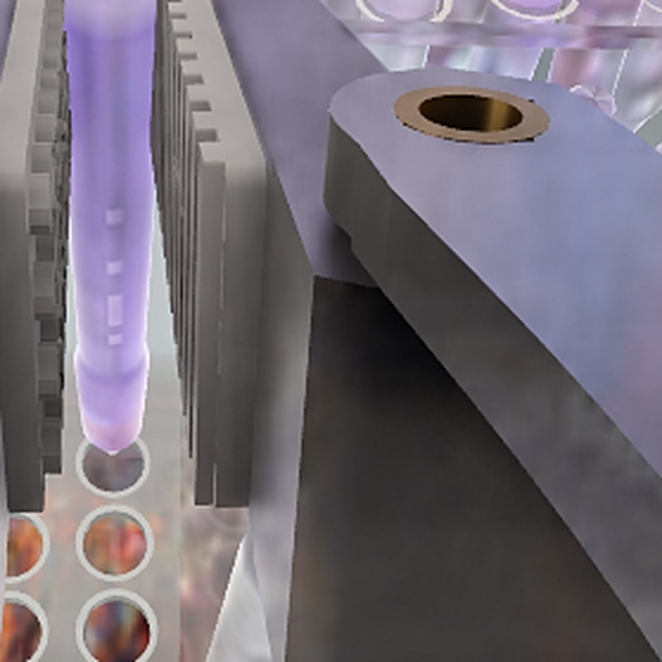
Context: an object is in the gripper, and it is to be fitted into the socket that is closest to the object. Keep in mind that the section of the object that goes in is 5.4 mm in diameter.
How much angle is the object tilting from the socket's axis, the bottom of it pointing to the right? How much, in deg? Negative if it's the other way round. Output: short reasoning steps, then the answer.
Bottom at (112, 451)
50 mm back along its center line: (111, 340)
If it were straight, that would be at (113, 311)
The difference has a component of 1.4 px to the left
At about 6.84 px/mm, that's 1.4 / 6.84 = 0.2 mm
Its rear end leans asin(0.2 / 50) = 0° that way
Final answer: 0

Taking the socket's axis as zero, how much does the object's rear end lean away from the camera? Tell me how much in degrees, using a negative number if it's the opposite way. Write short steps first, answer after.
If it were straight, the object would be seen about 24° from end-on
It's seen about 18° from end-on
Its rear end leans 24 - 18 = 6° nearer to the camera, so its bottom points further from the camera
Final answer: -6

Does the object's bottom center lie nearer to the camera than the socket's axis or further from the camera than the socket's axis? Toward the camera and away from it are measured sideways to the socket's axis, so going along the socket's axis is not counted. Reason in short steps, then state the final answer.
Bottom at (112, 451), socket at (113, 461)
Gap along the axis ≈ 1.1 mm
Pushed straight in, it lands at (112, 453)
Its miss has a component of 7.9 px further from the camera
Scale that way ≈ 5.11 px/mm
Offset = 7.9 / 5.11 = 1.5 mm
Final answer: further
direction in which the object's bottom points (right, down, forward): [0.00, 0.51, 0.86]
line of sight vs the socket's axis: 23 deg
